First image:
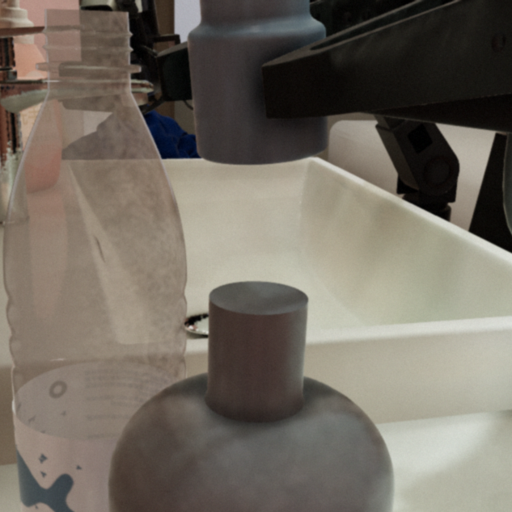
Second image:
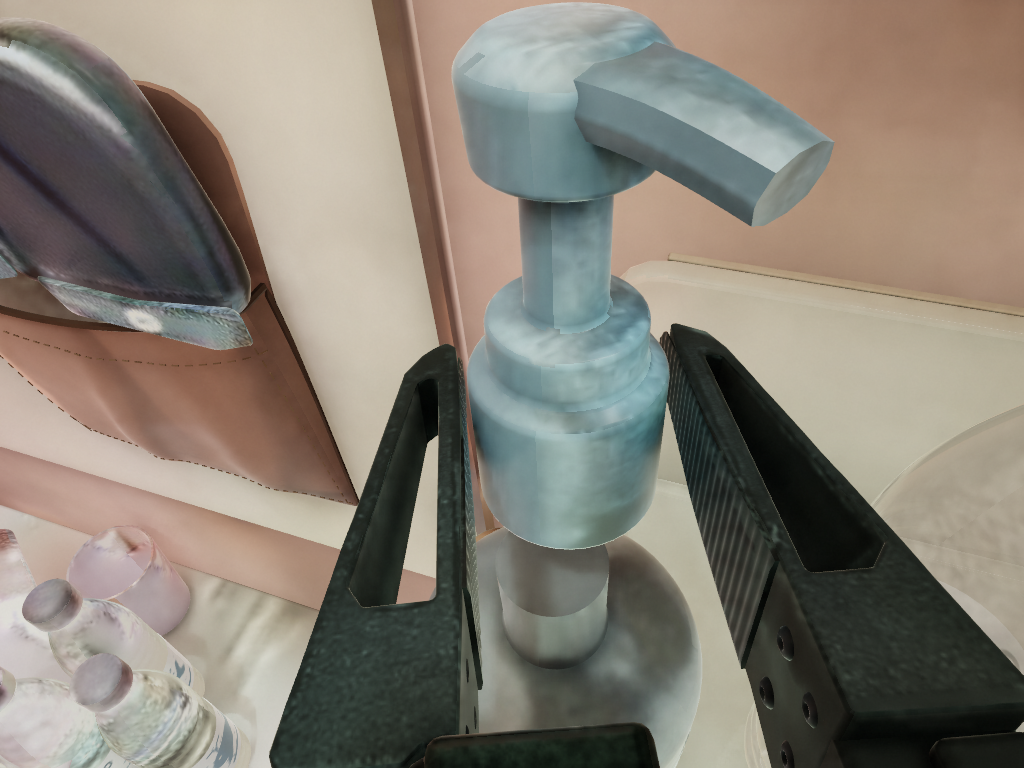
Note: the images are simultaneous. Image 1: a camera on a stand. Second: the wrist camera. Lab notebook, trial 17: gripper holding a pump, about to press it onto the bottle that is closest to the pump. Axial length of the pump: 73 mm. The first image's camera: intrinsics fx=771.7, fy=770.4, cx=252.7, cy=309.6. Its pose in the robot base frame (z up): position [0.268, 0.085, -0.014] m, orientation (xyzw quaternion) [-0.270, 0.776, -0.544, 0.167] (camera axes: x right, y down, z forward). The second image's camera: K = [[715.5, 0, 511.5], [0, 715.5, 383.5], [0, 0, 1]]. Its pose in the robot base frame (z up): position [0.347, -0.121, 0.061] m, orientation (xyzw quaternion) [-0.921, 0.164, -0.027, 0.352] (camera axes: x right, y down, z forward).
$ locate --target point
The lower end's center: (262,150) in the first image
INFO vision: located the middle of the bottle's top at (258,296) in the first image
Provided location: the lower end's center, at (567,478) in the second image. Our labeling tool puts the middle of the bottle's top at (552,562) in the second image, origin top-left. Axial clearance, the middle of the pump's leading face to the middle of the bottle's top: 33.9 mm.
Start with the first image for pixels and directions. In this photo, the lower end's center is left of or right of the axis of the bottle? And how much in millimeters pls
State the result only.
0 mm
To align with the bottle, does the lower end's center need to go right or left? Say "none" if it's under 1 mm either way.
none
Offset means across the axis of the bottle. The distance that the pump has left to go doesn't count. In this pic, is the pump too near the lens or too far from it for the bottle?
Too far
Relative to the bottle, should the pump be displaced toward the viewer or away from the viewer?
Toward the viewer
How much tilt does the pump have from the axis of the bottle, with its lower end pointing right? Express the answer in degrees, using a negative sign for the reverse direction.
+5
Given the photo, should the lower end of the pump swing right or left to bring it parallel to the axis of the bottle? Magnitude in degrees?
5 deg left
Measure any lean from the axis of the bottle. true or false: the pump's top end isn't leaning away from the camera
true
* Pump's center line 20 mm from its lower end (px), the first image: (257,58)
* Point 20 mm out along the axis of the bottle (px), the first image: (261,214)
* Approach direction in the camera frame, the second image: [0.07, 0.66, 0.75]
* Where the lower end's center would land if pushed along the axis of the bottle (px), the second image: (569,570)
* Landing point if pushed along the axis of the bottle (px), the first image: (257,291)
